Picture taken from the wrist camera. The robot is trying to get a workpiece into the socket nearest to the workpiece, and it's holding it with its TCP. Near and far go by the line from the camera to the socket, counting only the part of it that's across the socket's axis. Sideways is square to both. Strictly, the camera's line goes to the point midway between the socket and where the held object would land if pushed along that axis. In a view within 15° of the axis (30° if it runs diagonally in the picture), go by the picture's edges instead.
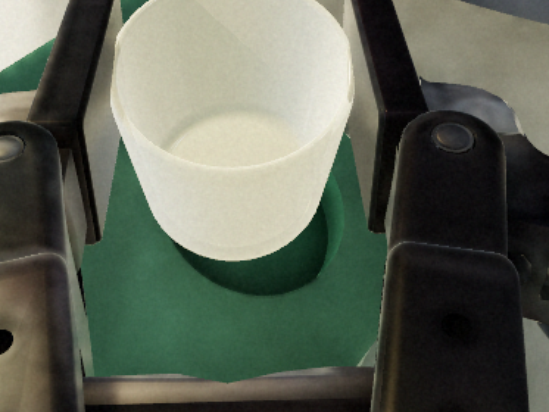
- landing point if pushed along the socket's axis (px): (226, 198)
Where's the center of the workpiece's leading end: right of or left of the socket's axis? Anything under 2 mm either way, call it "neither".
left
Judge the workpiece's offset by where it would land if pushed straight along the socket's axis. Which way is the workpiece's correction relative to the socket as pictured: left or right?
Right
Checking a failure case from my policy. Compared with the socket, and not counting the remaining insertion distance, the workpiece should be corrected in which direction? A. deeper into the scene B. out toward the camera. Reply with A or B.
A
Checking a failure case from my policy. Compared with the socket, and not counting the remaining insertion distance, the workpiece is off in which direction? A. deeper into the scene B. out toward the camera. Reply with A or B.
B
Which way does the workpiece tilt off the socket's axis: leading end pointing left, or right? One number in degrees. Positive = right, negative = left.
14
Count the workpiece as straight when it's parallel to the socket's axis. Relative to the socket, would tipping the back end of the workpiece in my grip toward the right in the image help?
Yes
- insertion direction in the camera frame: [-0.28, 0.61, 0.74]
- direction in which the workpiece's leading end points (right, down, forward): [-0.03, 0.64, 0.77]
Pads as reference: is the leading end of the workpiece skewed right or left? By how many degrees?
0°
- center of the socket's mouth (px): (254, 200)
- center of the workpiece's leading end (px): (234, 182)
